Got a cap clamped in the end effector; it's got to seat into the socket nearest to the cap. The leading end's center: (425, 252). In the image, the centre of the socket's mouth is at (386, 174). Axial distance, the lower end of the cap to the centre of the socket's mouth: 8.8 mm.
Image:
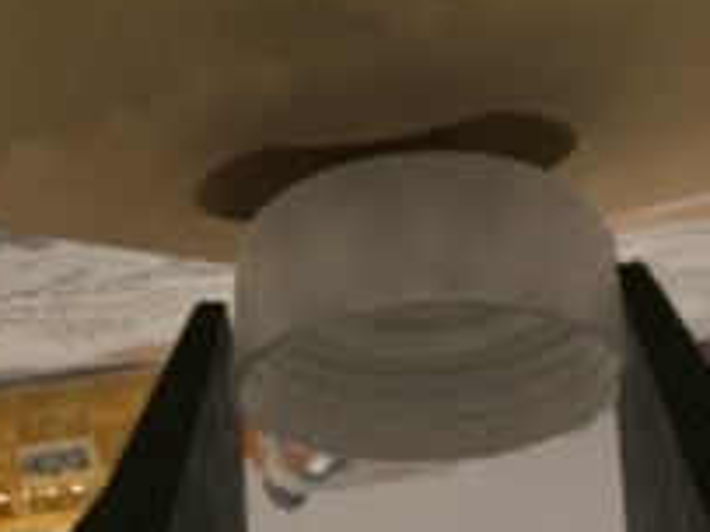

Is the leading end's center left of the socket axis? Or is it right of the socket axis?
Right
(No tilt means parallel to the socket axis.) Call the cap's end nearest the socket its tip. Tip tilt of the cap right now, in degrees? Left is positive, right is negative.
-5.4°
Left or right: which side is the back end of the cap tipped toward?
Left
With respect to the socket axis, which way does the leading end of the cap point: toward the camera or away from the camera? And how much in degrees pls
Away, 19.7 degrees
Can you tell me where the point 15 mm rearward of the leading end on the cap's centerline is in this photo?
(432, 382)
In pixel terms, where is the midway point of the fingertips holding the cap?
(432, 391)
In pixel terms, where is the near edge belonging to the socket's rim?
(374, 118)
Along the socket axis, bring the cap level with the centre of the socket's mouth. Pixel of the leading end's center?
(412, 173)
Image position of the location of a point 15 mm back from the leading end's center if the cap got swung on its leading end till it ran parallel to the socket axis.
(447, 393)
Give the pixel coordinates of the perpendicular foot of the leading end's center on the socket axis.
(398, 255)
